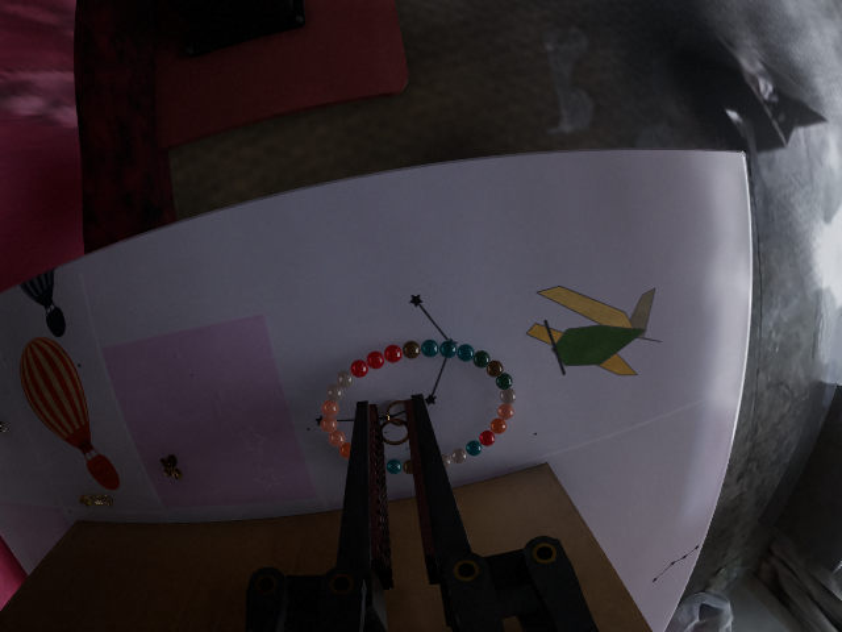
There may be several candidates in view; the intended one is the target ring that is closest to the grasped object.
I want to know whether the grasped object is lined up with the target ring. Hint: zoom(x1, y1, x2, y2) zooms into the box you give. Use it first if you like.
zoom(320, 350, 460, 490)
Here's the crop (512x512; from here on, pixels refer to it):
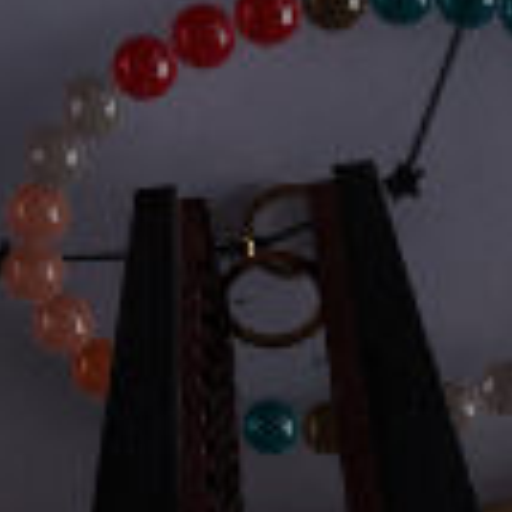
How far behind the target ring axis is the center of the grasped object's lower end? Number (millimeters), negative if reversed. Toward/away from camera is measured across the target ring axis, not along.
-0.9
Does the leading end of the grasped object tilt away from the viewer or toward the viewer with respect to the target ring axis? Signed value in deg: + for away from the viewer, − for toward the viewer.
-4
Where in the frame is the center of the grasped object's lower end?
[270, 295]
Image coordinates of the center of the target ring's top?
[295, 237]
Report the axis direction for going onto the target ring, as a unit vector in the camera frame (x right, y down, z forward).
[-0.11, -0.19, 0.98]
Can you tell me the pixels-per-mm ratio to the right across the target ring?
8.1
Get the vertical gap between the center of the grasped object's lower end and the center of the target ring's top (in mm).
16.0 mm
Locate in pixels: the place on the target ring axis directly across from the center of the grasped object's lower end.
[304, 298]
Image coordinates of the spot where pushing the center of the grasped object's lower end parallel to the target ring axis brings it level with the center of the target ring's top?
[263, 235]
